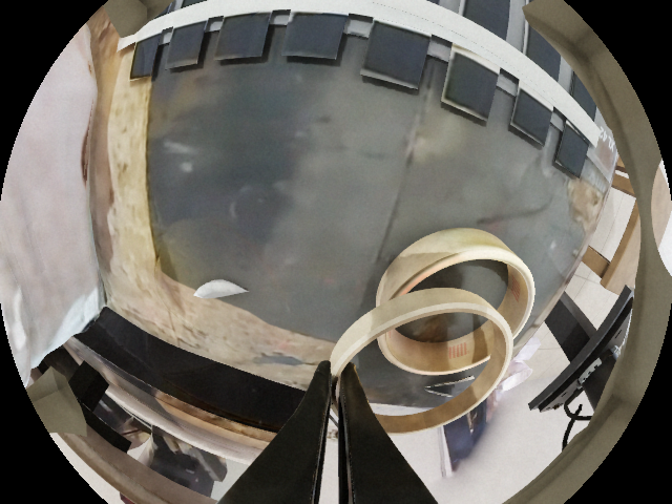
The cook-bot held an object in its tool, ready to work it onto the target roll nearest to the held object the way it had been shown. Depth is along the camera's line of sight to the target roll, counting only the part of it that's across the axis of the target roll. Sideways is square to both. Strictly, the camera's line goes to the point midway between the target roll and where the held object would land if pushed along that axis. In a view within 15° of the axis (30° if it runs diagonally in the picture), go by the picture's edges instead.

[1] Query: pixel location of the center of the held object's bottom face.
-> (420, 369)
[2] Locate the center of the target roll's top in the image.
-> (462, 327)
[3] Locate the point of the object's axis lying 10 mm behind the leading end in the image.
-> (426, 384)
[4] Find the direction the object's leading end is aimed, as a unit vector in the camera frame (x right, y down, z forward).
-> [0.03, -0.29, 0.96]
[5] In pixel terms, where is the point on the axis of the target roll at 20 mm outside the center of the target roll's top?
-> (473, 357)
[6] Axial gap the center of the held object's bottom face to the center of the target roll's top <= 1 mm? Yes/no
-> no
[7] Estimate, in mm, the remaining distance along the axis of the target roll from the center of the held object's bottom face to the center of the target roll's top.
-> 18.6 mm
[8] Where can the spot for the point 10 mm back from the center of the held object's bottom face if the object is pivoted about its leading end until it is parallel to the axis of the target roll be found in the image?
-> (423, 387)
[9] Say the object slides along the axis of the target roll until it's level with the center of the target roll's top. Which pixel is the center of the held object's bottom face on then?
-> (415, 340)
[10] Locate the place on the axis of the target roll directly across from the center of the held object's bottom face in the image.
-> (472, 355)
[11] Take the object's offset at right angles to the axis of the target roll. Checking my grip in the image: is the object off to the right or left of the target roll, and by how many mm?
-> Left, 25.5 mm
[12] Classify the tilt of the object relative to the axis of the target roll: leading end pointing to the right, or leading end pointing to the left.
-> left
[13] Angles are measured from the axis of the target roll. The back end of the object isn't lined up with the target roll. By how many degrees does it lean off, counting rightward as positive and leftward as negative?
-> +9°
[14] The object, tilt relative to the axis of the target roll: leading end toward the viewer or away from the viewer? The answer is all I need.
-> away
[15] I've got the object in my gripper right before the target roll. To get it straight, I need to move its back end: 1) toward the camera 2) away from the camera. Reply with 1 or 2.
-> 2
